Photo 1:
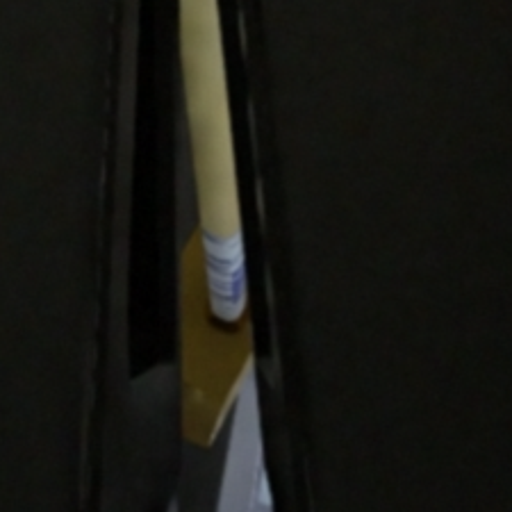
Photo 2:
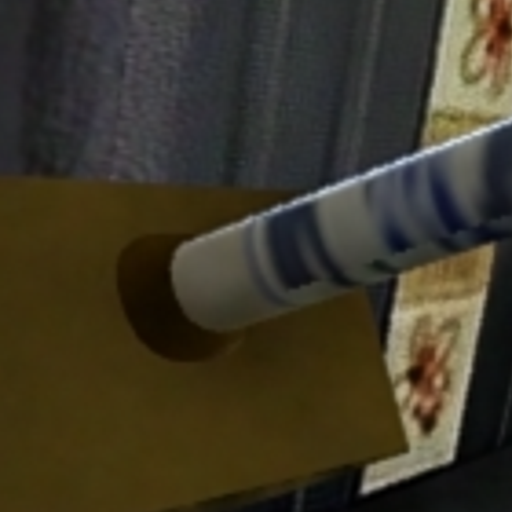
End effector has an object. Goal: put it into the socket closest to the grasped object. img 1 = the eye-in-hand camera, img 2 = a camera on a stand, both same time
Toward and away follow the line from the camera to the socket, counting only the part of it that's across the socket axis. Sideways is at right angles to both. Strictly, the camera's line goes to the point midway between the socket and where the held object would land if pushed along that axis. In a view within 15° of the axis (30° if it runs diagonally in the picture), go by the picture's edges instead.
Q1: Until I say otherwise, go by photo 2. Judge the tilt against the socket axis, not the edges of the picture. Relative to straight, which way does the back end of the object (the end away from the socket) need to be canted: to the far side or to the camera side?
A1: Camera side
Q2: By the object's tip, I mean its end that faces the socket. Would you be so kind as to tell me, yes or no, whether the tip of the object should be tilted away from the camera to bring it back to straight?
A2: Yes
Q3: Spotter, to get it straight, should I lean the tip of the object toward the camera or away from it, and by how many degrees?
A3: Away from the camera, 5°
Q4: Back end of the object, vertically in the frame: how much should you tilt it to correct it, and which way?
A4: 4°, up
